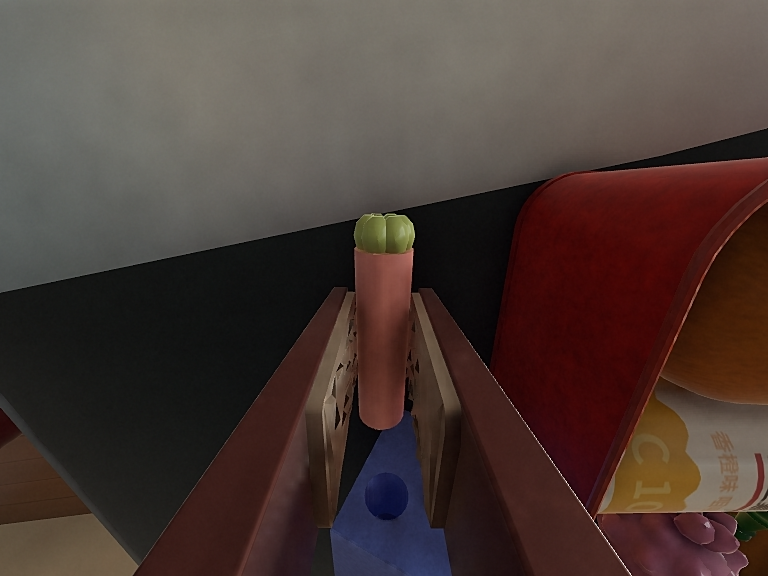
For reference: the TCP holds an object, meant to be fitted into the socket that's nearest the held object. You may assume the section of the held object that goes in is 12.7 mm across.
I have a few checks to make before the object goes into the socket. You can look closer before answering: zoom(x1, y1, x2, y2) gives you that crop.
zoom(190, 220, 520, 550)
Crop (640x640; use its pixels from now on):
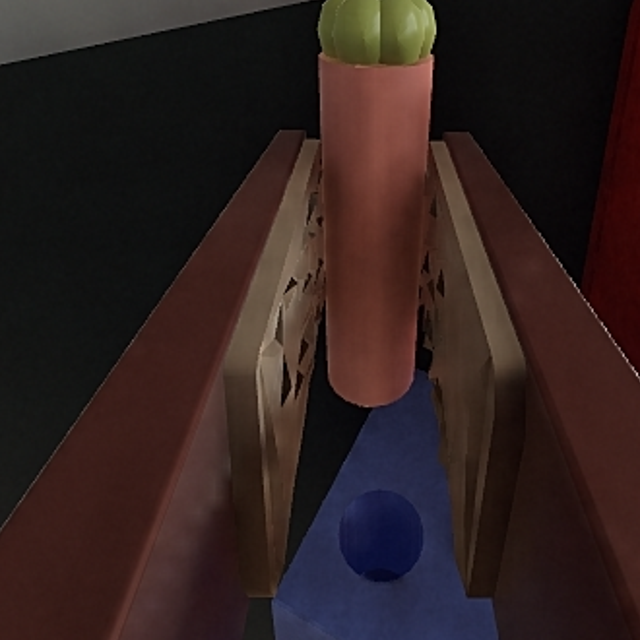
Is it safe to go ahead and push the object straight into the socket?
No. Shift the object 2 mm to the right and 2 mm toward the viewer. Then push it straight in.
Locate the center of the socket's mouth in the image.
[381, 532]
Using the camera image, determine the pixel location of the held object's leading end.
[370, 378]
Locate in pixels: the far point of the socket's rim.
[381, 489]
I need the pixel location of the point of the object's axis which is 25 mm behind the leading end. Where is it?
[373, 229]
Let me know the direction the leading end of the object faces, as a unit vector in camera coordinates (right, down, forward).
[-0.02, 0.94, 0.34]
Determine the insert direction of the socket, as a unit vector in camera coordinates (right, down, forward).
[0.00, 0.94, 0.35]
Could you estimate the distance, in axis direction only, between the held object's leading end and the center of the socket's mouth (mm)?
31 mm
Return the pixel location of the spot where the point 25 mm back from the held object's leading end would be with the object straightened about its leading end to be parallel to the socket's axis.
[371, 230]
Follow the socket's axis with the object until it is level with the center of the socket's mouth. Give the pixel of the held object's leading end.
[370, 520]
